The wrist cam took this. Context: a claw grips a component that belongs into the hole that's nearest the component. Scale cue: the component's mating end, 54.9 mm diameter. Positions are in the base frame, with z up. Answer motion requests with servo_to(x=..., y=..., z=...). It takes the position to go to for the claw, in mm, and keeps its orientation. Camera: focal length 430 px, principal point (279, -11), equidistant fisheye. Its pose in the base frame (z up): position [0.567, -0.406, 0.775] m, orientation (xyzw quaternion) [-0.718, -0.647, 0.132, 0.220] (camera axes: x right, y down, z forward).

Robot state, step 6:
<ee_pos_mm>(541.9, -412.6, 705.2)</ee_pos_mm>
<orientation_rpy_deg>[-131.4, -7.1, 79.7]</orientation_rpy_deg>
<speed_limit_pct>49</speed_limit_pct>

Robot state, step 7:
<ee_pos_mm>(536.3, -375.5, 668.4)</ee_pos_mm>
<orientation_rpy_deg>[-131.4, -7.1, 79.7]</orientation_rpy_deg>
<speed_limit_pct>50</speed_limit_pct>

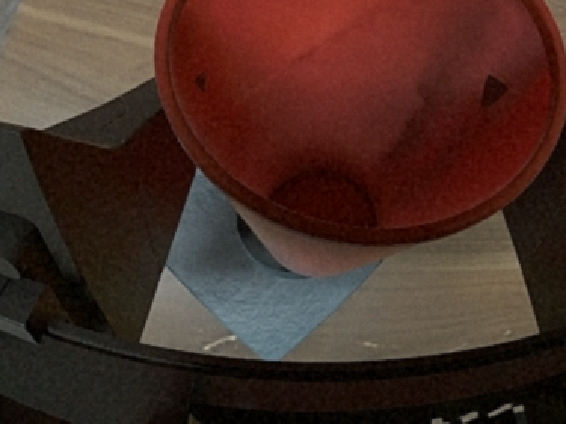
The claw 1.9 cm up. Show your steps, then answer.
Now at (536.3, -375.5, 668.4)
Move by (0.0, 0.0, 19.0)
x: 536.3 + 0.0 = 536.3
y: -375.5 + 0.0 = -375.5
z: 668.4 + 19.0 = 687.4
Answer: servo_to(x=536.3, y=-375.5, z=687.4)
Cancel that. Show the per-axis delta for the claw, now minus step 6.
(-5.6, 37.1, -36.8)
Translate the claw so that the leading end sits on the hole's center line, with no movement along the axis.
servo_to(x=534.4, y=-382.9, z=668.4)
